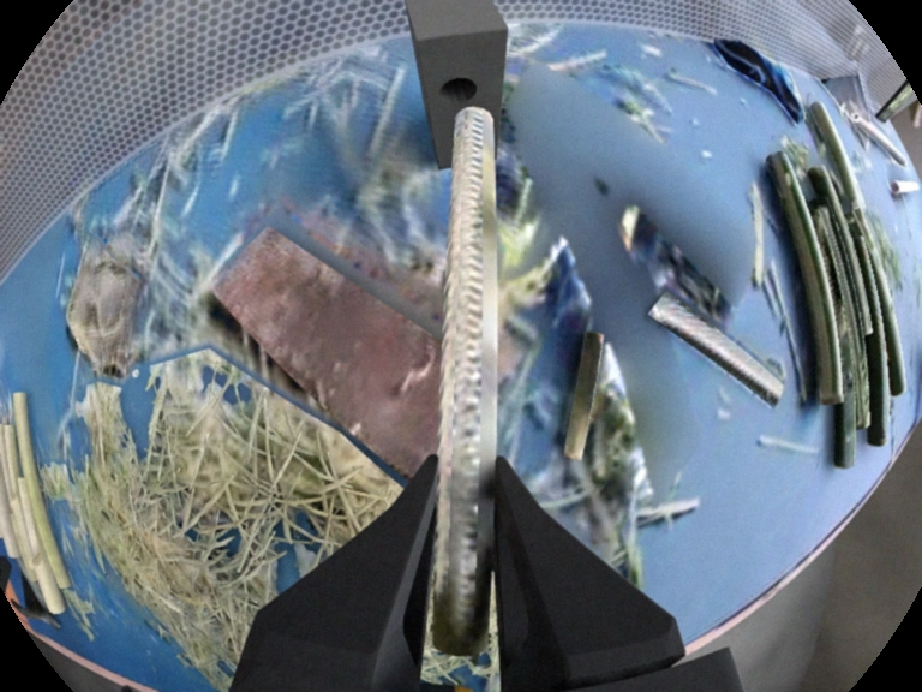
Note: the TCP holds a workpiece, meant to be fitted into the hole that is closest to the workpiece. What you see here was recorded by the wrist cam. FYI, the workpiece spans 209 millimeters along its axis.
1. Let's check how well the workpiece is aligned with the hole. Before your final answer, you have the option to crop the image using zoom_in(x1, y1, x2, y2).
zoom_in(360, 0, 580, 220)
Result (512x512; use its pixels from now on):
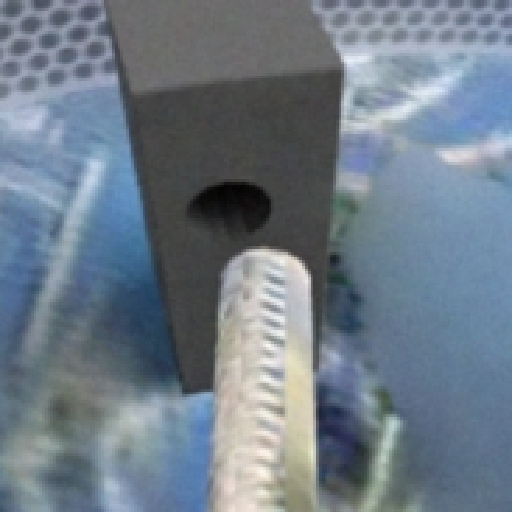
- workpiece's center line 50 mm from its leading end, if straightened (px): (328, 485)
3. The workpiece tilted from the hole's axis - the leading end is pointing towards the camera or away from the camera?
away
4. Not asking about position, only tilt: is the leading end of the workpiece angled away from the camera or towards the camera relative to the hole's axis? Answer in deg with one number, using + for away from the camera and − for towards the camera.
12.9
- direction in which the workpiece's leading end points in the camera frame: [0.03, -0.96, 0.28]
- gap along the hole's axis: 23.5 mm
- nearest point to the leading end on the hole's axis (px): (252, 286)
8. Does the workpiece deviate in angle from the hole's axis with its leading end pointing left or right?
right
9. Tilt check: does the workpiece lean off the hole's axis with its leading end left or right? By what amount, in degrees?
right, 11.0 degrees
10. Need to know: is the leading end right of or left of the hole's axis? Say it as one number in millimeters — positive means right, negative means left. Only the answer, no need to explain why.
3.0
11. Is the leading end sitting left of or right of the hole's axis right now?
right
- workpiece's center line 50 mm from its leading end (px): (262, 462)
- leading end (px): (266, 281)
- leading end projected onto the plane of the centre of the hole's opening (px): (241, 208)
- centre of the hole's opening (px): (228, 212)
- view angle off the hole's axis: 44.4 degrees
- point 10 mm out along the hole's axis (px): (238, 242)
